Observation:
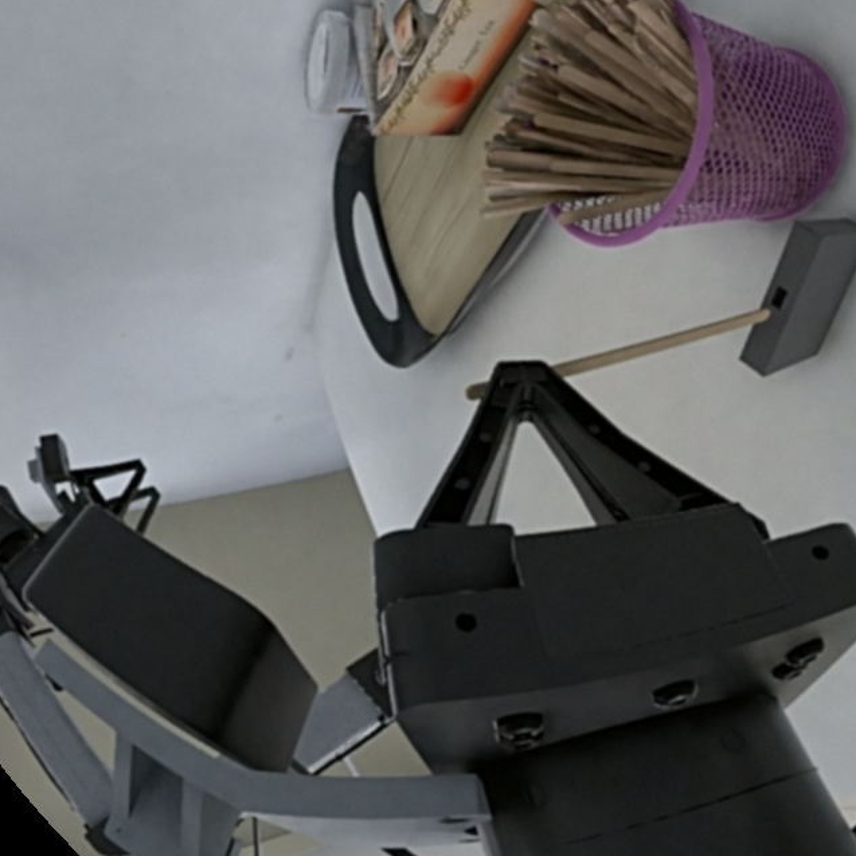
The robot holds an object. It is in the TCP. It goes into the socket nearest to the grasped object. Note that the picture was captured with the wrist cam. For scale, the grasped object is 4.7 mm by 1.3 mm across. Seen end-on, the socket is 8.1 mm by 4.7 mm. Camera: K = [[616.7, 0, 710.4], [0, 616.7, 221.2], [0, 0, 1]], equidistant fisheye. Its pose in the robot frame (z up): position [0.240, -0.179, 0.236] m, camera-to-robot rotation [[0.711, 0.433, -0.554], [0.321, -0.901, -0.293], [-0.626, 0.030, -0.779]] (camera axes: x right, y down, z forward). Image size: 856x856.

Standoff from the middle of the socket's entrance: 12.3 mm
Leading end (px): (768, 313)
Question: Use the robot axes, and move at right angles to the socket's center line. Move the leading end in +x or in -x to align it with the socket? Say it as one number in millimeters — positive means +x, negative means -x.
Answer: -4.5
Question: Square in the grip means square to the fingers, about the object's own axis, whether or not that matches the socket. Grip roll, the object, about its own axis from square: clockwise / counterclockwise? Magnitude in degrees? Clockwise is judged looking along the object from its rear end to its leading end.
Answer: Unclear from this view: probably between 4.0 deg clockwise and 26.0 deg counterclockwise. A closer look or another angle would help.
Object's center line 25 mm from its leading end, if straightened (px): (725, 324)
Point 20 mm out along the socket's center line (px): (747, 305)
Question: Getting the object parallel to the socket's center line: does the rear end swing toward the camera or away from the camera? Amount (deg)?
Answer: 12.2 deg toward
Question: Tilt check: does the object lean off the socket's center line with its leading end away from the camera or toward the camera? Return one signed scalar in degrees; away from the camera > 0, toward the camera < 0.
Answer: -12.2
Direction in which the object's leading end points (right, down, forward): [0.76, -0.11, 0.64]
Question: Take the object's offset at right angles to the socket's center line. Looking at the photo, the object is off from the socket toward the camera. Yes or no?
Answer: Yes
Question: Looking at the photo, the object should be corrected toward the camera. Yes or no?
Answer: No
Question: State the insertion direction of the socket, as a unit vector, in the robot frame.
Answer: [0.00, 0.00, -1.00]
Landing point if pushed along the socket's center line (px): (786, 308)
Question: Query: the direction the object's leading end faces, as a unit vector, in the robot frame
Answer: [0.14, 0.16, -0.98]
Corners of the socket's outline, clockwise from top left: (778, 285), (787, 291), (779, 310), (770, 303)
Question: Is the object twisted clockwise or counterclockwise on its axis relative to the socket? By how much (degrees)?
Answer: Can't tell exactly from this view: probably between 15.0 deg clockwise and 15.0 deg counterclockwise. I'd look again from closer, or from another side.
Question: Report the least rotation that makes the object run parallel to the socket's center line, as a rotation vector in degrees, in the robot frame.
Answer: [-9, 8, 0]
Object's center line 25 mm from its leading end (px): (714, 329)
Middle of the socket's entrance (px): (779, 297)
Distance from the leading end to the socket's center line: 4.9 mm
